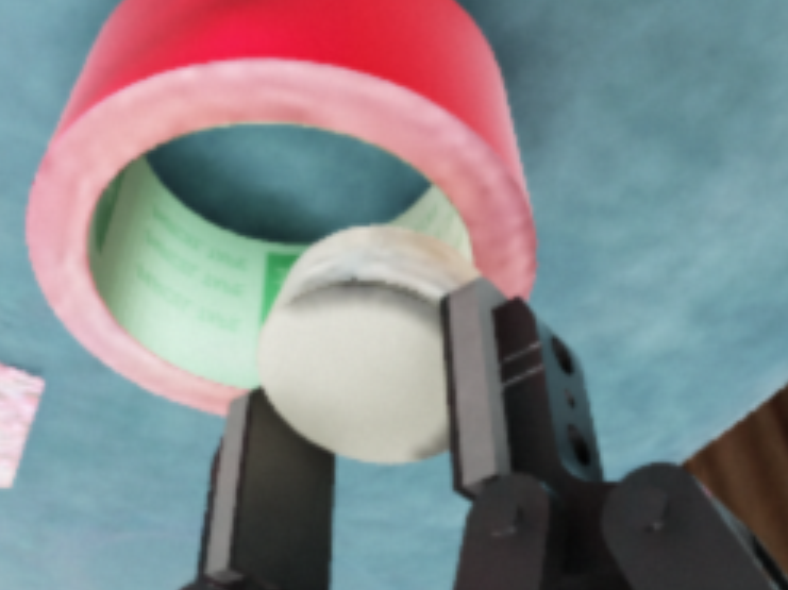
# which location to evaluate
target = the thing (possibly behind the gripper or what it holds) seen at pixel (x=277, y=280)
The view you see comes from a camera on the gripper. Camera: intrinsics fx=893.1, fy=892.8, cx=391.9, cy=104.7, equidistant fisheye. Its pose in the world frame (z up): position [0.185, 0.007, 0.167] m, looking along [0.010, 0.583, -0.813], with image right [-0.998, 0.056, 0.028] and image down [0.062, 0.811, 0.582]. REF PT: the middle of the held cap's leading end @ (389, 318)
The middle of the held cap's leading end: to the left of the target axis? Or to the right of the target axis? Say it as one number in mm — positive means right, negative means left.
21

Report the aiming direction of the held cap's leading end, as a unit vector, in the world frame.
[-0.18, 0.24, -0.95]

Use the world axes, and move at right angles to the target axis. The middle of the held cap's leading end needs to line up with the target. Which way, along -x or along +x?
+x

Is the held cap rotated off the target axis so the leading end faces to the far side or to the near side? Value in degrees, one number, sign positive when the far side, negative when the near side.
13

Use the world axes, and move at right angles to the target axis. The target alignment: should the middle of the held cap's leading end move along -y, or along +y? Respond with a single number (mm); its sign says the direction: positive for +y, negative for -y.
-1

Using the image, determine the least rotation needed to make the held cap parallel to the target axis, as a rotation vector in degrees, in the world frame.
[-14, -11, 0]

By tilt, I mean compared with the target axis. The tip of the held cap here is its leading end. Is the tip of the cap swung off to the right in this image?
Yes.
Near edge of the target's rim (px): (273, 121)
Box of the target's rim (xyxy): [85, 122, 475, 395]
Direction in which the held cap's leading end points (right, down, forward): [0.17, -0.37, 0.91]
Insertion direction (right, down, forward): [-0.03, -0.58, 0.81]
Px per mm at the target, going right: 5.2
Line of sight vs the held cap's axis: 37°
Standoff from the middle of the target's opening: 10 mm
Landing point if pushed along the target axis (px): (388, 279)
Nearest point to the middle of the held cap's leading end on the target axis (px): (274, 320)
